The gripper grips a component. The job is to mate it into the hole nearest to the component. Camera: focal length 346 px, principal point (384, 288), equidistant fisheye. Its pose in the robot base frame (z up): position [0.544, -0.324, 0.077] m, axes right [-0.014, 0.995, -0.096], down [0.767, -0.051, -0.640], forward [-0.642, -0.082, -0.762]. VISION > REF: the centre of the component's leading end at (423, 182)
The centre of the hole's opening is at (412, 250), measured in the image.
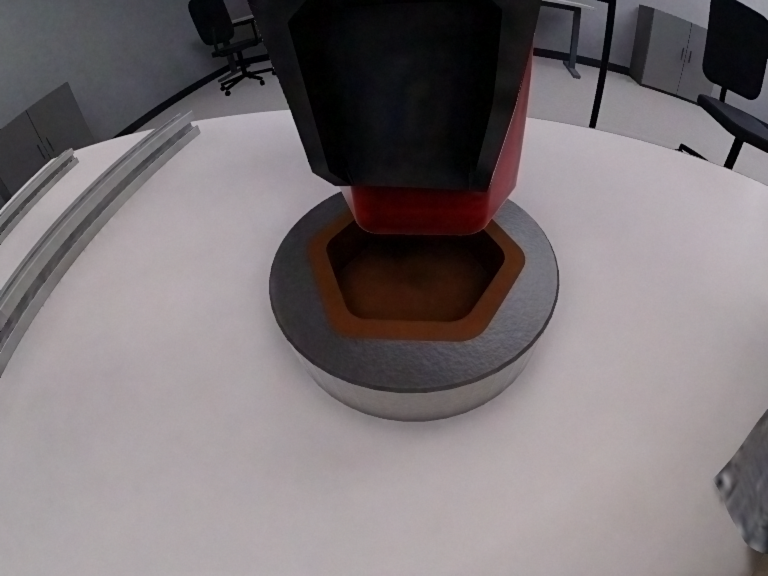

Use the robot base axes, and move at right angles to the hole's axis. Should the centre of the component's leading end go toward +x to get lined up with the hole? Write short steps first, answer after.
Move to the right ≈ -3.2 mm, along [0.03, 1.00, 0.00]
Move away from the viewer ≈ -9.1 mm, along [-1.00, 0.03, 0.00]
x: -3.2 × 0.03 + -9.1 × -1.0 = 9.0 mm
So: yes
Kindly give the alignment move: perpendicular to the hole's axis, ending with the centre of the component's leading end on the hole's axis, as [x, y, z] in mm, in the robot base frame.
[9.0, -3.6, 0.0]
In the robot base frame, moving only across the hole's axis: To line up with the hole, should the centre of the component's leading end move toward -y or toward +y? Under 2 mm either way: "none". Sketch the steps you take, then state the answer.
Move to the right ≈ -3.2 mm, along [0.03, 1.00, 0.00]
Move away from the viewer ≈ -9.1 mm, along [-1.00, 0.03, 0.00]
y: -3.2 × 1.0 + -9.1 × 0.03 = -3.5 mm
So: -y
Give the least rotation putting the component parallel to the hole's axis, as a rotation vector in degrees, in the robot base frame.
[0, 0, 0]
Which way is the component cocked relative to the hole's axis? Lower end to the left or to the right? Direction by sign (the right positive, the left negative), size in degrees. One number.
0
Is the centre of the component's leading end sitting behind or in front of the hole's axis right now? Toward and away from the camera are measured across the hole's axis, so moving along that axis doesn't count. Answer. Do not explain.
behind
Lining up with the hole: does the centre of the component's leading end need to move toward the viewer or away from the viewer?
toward
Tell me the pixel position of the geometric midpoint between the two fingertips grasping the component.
(417, 112)
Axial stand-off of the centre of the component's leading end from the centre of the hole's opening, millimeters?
13.6 mm
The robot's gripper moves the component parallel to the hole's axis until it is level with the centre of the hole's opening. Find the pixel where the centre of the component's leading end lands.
(424, 226)
